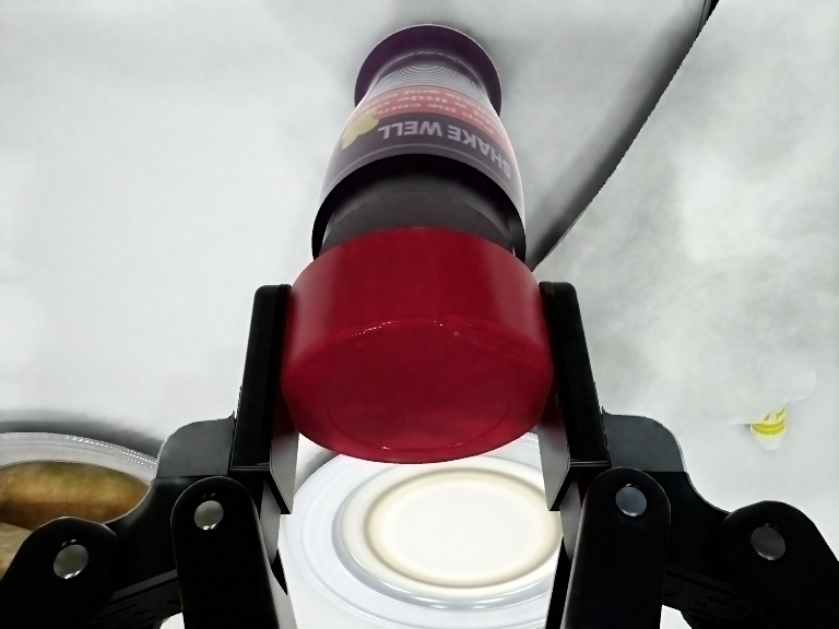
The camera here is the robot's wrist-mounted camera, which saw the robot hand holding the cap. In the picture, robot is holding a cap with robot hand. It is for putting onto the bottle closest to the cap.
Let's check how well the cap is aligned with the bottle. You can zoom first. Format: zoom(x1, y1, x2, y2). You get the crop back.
zoom(240, 150, 650, 560)
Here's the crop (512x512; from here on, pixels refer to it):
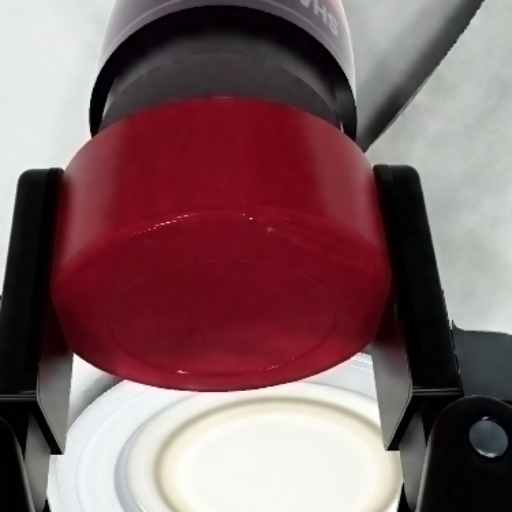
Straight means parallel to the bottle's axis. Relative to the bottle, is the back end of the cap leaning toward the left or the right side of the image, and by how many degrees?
Toward the right side, 5 degrees
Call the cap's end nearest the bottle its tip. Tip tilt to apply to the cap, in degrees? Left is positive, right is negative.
-5°
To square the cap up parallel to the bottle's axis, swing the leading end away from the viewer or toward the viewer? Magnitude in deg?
15° away
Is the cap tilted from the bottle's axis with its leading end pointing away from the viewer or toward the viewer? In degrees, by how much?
15° toward
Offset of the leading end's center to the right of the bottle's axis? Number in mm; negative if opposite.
0.0
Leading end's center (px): (218, 207)
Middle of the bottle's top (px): (220, 166)
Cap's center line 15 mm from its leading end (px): (221, 288)
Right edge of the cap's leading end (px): (373, 207)
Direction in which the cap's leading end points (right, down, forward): [-0.03, -0.79, 0.61]
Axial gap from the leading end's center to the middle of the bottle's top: 11.0 mm
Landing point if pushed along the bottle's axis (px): (220, 167)
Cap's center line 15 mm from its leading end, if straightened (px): (214, 270)
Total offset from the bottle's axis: 0.3 mm
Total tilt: 15°
